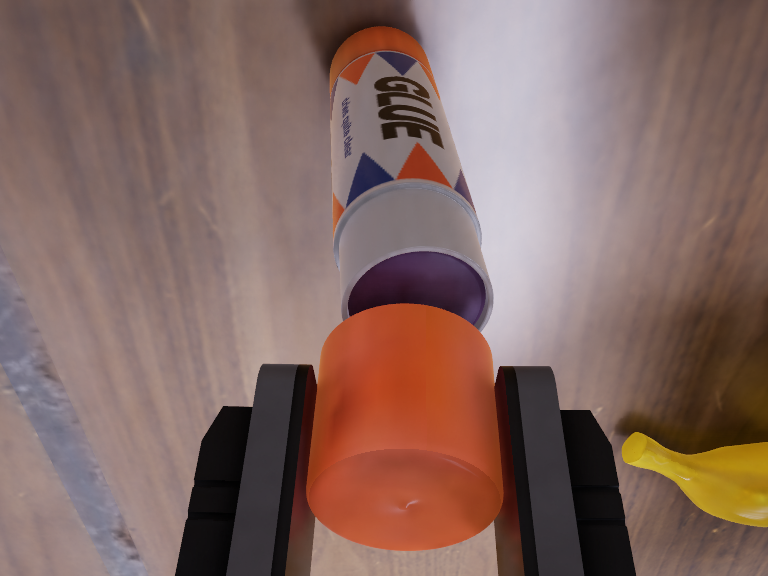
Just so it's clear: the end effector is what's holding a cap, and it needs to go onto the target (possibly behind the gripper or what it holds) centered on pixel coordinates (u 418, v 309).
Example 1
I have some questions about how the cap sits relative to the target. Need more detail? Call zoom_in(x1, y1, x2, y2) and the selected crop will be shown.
zoom_in(200, 120, 570, 490)
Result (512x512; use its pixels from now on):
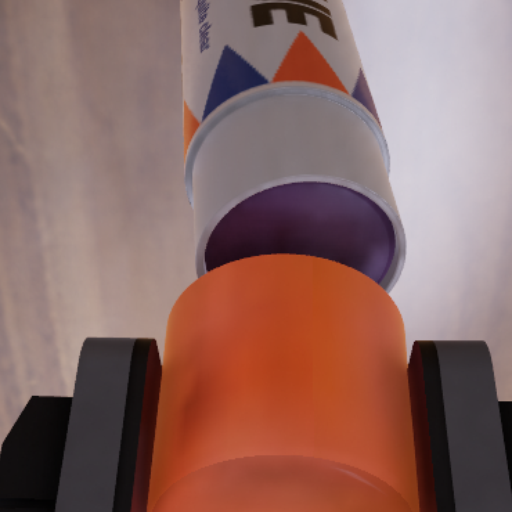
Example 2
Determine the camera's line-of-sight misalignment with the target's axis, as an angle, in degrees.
41
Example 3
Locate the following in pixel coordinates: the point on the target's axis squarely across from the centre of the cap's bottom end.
[308, 304]
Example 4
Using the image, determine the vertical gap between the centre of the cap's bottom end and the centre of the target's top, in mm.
7
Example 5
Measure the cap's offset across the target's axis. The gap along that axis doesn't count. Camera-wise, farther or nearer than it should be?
Farther
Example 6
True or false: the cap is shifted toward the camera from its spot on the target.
False
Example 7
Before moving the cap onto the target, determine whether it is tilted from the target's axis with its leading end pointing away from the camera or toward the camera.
toward
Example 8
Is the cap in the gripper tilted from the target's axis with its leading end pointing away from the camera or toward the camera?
toward
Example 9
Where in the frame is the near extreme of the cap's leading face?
[270, 253]
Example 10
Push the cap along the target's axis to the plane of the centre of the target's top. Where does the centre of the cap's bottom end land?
[279, 295]
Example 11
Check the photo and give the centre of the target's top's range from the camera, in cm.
11.3 cm
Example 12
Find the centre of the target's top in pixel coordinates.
[301, 261]
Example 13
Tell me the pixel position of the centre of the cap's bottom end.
[285, 338]
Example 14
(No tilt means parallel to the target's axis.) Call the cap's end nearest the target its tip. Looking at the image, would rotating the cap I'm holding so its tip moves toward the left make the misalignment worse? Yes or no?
No
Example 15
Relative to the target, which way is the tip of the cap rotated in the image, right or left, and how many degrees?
Right, 6 degrees
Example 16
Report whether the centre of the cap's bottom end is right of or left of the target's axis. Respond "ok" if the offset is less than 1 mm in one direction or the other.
left
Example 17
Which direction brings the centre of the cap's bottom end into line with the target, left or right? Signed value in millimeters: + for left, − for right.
-3
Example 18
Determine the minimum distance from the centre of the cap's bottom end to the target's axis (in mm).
6
